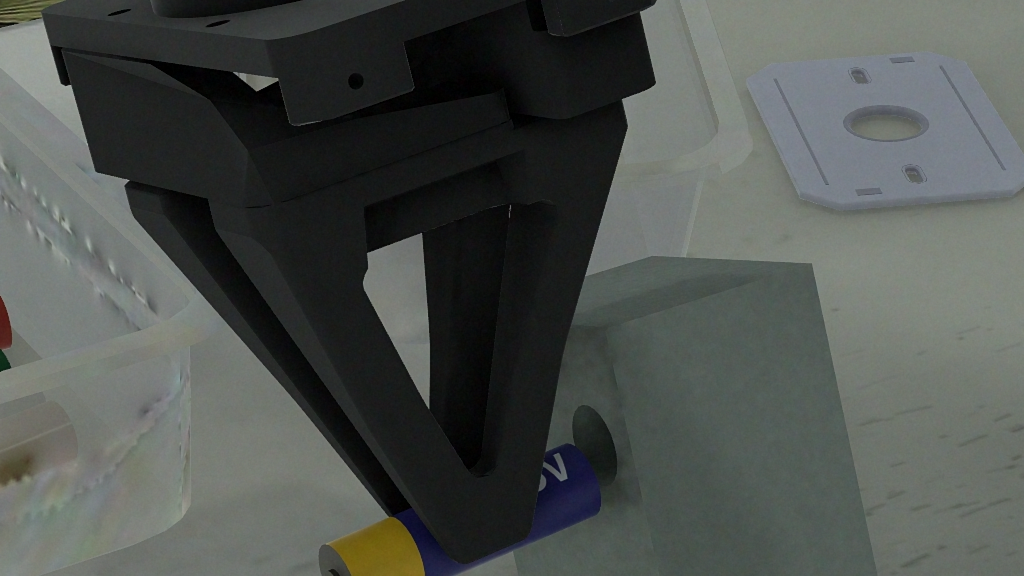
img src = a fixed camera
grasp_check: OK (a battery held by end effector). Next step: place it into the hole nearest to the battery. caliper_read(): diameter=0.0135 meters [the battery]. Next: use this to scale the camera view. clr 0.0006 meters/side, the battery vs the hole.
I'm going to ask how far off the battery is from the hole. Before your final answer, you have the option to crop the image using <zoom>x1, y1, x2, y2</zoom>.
<zoom>310, 136, 750, 576</zoom>
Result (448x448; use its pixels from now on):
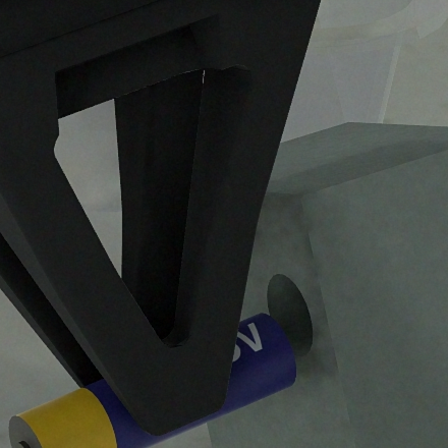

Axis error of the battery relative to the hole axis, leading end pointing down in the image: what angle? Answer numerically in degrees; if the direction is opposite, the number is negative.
-4

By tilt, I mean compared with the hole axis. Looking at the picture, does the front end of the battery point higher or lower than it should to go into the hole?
higher

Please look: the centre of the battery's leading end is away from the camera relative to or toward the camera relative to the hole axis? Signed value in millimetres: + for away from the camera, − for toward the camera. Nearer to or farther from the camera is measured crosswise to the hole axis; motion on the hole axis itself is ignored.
1.1

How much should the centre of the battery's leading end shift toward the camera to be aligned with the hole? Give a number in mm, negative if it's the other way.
1.1

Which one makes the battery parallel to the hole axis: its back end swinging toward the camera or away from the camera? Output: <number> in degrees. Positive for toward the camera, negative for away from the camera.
1

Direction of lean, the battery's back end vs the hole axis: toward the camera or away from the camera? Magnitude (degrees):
away, 1°
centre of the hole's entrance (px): (289, 315)
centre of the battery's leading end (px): (275, 349)
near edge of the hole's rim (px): (308, 308)
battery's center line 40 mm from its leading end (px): (73, 435)
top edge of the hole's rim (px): (275, 274)
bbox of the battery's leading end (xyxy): [254, 312, 297, 386]
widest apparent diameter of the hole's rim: 87 px
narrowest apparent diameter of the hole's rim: 39 px
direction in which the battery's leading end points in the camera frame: [0.84, -0.33, 0.42]
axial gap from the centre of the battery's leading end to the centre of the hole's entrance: 4.1 mm
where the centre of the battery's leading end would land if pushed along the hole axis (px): (295, 342)
